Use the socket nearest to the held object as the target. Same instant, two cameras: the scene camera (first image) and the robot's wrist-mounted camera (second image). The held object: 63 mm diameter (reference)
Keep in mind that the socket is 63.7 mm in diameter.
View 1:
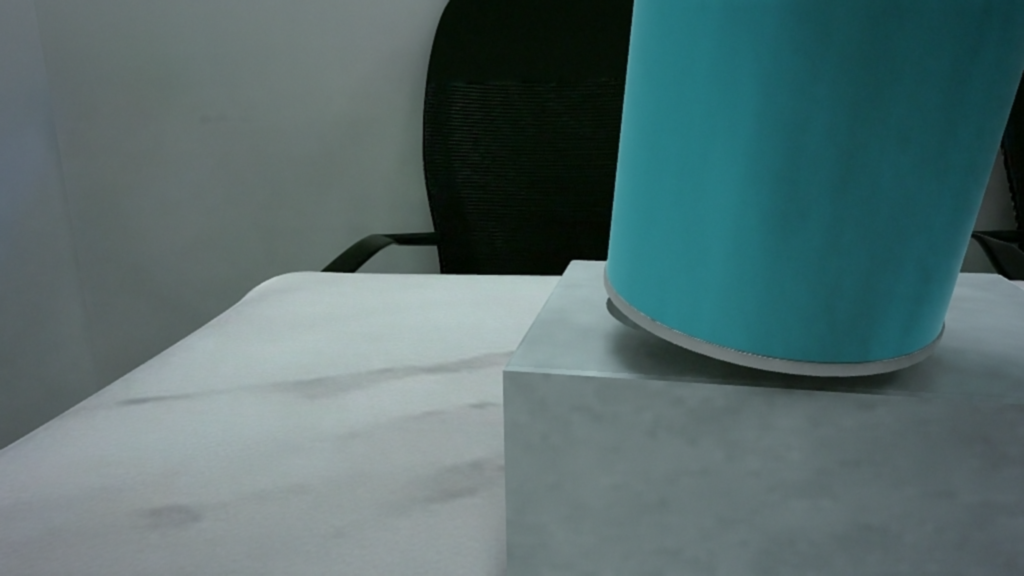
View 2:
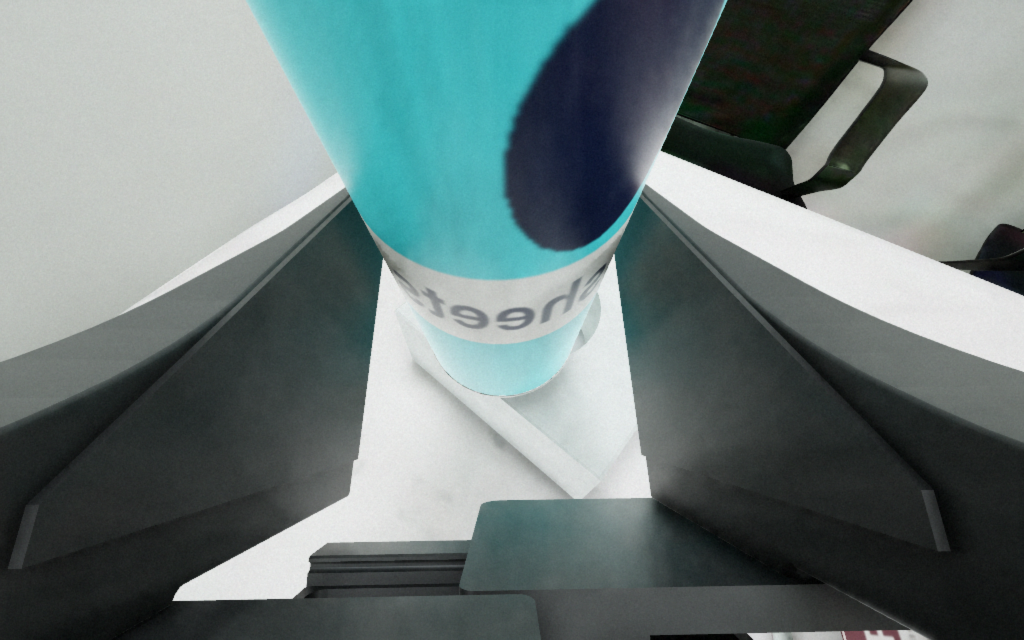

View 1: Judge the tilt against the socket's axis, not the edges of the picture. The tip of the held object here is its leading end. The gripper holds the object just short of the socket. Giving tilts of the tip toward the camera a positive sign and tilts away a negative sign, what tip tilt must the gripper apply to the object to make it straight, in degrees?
+8°

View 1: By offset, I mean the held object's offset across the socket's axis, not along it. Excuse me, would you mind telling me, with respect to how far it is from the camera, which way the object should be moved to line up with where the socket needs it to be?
Farther from the camera

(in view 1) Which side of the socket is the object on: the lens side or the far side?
the lens side

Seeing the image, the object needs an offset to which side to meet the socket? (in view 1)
The left

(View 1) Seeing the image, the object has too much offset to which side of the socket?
The right

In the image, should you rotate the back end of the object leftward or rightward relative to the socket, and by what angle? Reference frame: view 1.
Leftward, 6°
